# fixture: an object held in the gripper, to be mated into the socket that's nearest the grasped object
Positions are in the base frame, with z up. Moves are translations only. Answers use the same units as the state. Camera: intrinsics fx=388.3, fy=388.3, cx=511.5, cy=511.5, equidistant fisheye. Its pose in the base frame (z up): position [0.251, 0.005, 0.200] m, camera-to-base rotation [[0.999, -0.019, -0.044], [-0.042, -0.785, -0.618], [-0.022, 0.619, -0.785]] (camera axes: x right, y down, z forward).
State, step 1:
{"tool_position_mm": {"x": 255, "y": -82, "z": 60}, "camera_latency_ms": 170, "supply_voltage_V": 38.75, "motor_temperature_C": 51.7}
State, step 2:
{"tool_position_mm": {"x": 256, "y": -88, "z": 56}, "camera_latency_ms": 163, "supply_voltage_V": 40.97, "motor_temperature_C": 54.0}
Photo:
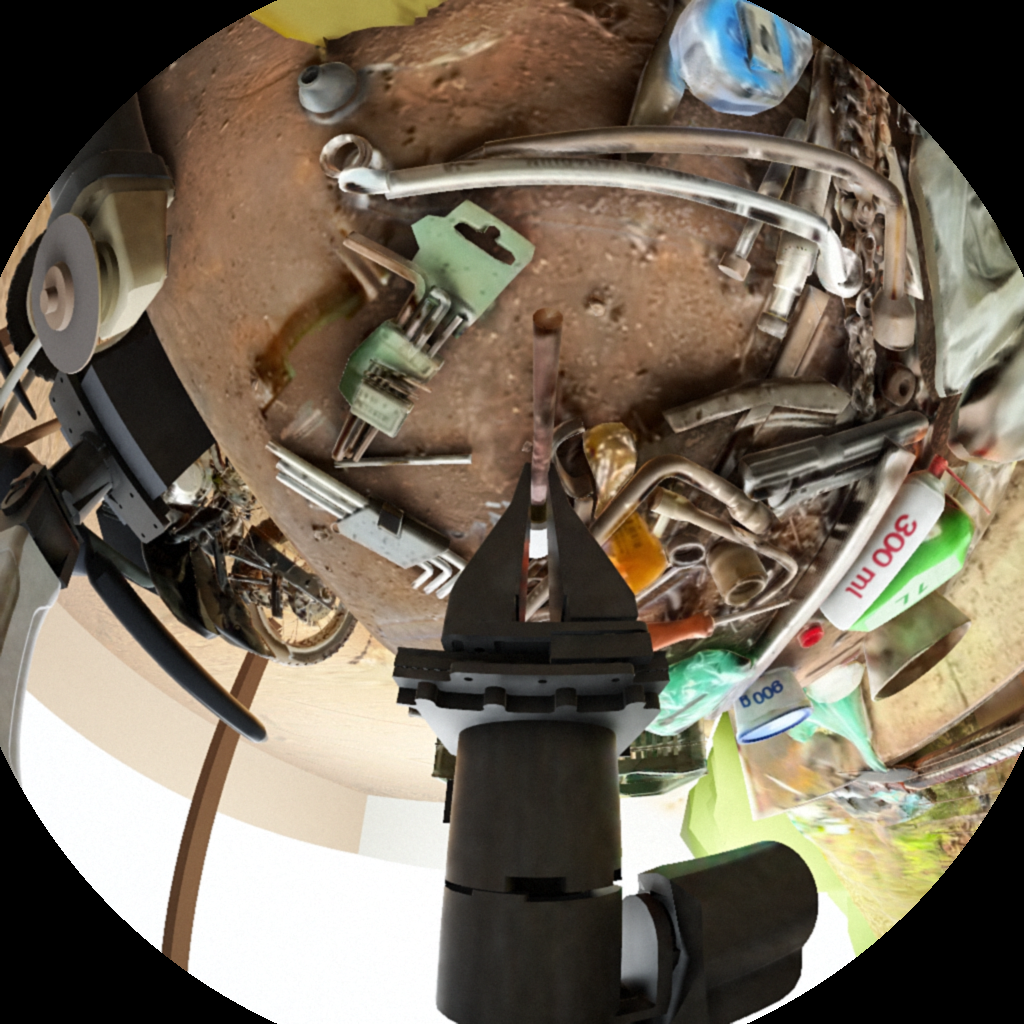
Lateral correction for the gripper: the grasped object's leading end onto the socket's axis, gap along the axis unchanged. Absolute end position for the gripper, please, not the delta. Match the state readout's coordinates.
{"x": 256, "y": -90, "z": 60}

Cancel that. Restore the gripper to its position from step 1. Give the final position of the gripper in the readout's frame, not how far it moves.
{"x": 255, "y": -82, "z": 60}

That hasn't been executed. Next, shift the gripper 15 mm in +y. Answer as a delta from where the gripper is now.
{"x": 0, "y": 15, "z": 0}
